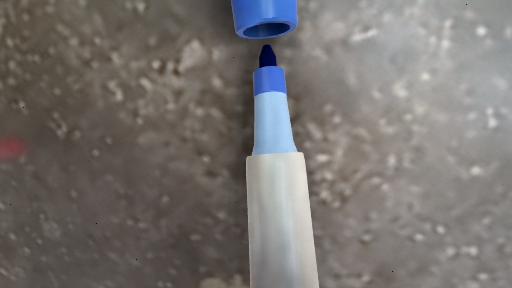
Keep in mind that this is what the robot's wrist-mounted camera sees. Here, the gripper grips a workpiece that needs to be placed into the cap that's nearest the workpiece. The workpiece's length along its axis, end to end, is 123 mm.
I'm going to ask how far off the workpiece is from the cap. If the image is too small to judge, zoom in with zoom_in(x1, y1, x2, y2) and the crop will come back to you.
zoom_in(190, 0, 370, 180)
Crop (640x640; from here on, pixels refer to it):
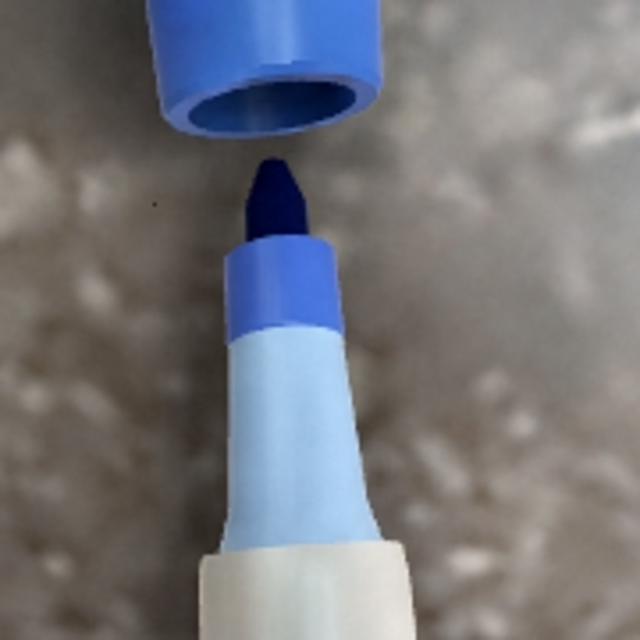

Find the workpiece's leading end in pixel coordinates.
x=272, y=161

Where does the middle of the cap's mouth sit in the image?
x=271, y=109

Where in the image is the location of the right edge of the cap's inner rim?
x=357, y=98

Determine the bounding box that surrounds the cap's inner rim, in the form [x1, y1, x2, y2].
[188, 80, 356, 133]

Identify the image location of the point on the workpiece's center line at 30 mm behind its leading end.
x=304, y=592

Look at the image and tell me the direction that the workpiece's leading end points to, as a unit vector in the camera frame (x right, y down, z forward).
[-0.07, -0.99, 0.11]

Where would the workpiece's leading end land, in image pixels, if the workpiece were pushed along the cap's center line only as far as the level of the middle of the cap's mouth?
x=268, y=116

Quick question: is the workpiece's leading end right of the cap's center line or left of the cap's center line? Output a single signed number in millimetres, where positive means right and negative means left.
-0.3

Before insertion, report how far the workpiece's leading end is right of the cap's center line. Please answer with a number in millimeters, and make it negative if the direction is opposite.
-0.3

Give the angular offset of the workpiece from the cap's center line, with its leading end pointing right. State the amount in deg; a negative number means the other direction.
0.7

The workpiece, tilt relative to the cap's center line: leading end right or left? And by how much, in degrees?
right, 0.7°

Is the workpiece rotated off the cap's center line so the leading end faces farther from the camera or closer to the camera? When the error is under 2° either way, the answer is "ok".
farther

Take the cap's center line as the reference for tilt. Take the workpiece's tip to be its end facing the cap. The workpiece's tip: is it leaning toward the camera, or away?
away
